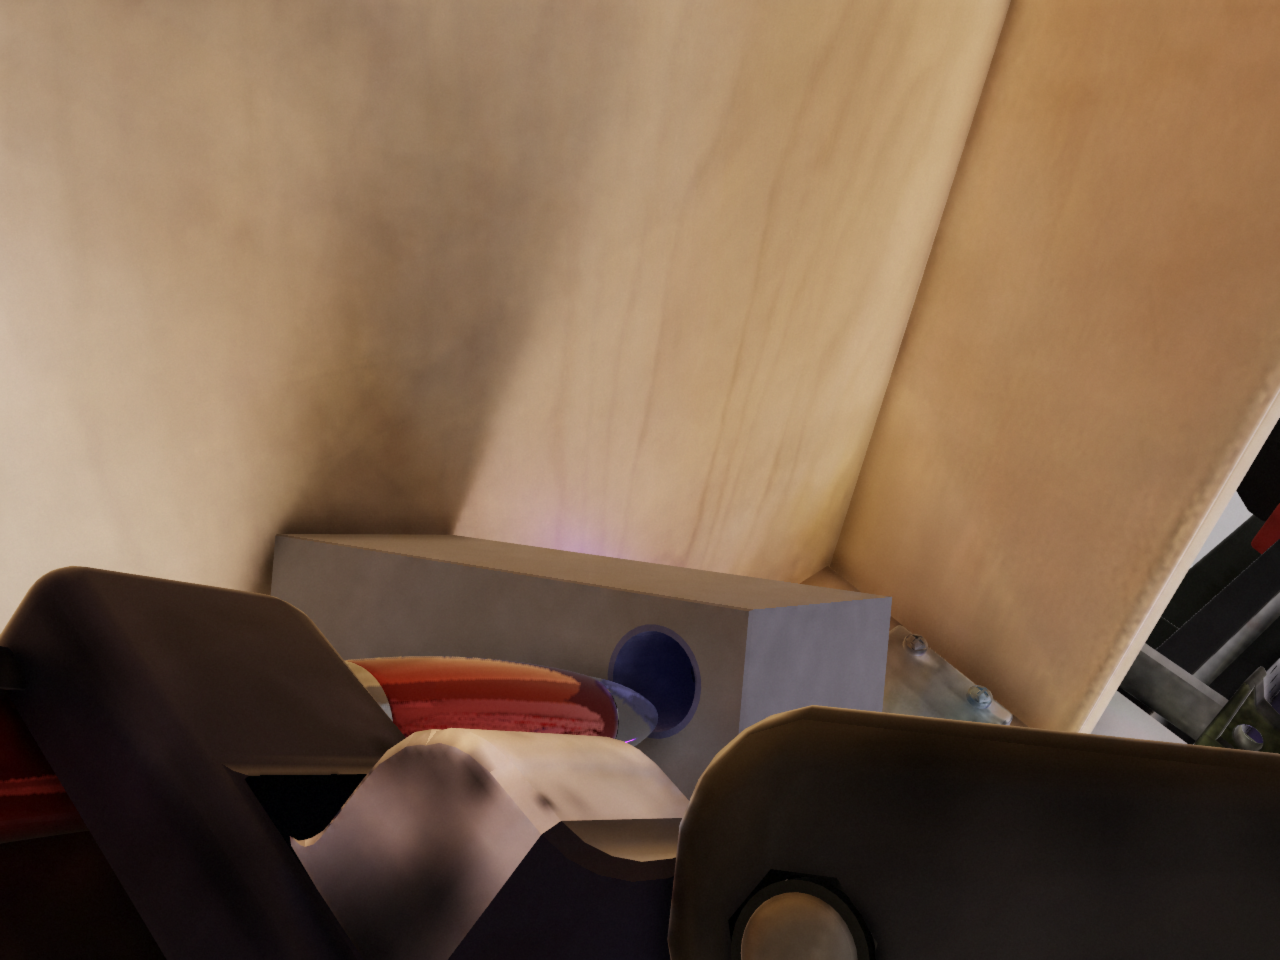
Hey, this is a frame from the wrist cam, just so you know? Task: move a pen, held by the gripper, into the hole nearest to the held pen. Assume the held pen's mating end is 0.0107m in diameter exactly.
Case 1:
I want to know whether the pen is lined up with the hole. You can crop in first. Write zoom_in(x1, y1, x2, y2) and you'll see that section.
zoom_in(420, 560, 780, 920)
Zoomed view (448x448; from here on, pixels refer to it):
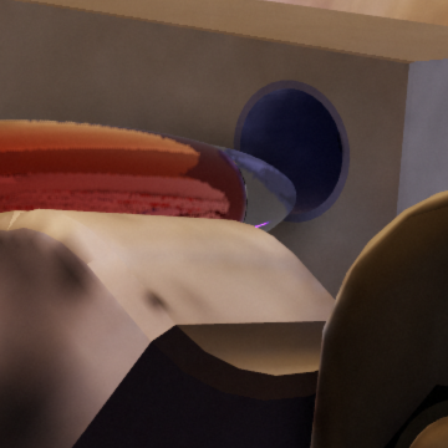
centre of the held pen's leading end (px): (280, 195)
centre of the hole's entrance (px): (290, 150)
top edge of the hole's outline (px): (278, 88)
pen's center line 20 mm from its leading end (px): (167, 202)
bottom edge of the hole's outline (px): (301, 213)
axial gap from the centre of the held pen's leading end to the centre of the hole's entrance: 2.0 mm
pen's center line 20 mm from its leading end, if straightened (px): (146, 222)
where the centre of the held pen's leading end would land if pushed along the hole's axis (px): (292, 193)
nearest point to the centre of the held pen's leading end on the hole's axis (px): (278, 152)
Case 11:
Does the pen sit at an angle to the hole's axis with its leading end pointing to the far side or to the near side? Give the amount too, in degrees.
far side, 7.4 degrees
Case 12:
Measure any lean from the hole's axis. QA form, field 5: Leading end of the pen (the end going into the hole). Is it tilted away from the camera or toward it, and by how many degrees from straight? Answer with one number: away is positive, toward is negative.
7.4°
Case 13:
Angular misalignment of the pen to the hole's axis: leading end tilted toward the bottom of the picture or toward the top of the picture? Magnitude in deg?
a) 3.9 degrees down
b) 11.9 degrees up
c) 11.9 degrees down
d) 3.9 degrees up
a
